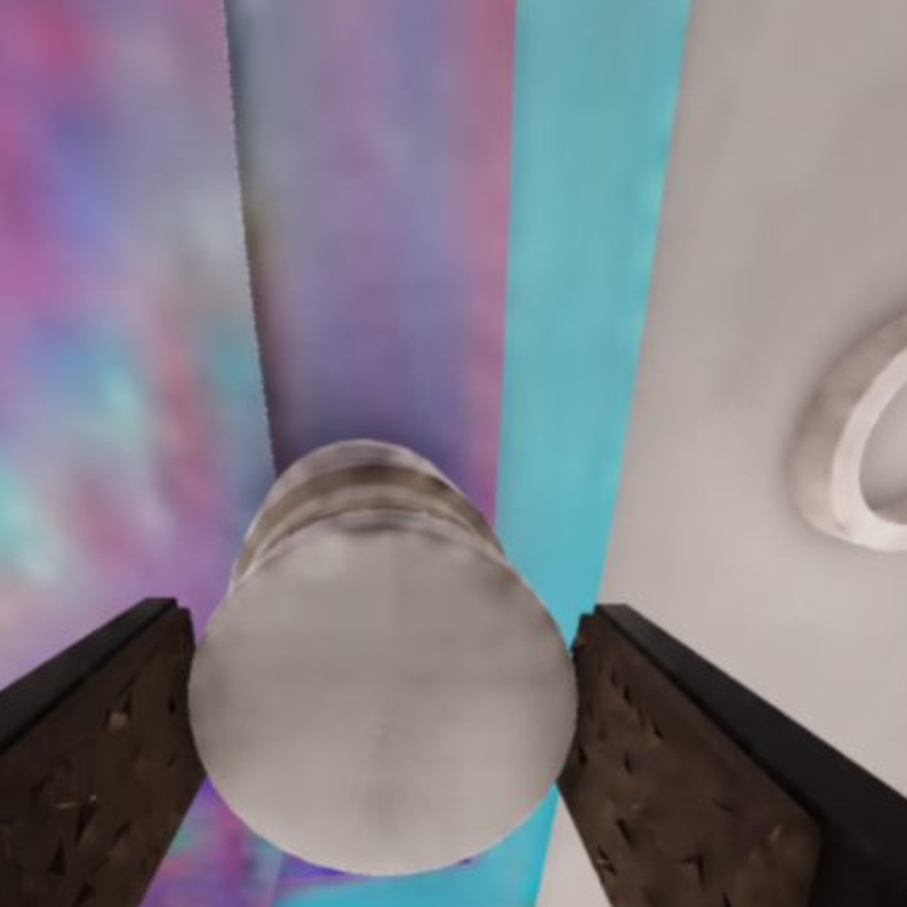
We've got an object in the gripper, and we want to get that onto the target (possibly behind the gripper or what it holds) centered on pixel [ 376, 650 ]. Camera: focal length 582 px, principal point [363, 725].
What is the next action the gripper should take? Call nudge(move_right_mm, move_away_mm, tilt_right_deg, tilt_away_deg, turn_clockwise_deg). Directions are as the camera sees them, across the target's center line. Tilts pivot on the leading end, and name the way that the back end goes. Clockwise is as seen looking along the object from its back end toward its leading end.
nudge(0.0, -2.2, 4, 5, 0)
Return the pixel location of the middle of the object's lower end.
[381, 682]
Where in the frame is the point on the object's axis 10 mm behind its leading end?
[380, 712]
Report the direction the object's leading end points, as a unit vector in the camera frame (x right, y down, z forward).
[0.04, -0.47, 0.88]
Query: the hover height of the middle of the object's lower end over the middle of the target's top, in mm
6.7
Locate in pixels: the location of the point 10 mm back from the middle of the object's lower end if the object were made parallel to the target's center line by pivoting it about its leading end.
[387, 716]
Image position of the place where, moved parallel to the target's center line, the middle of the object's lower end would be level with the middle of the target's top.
[378, 662]
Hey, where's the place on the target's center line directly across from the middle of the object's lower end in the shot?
[379, 669]
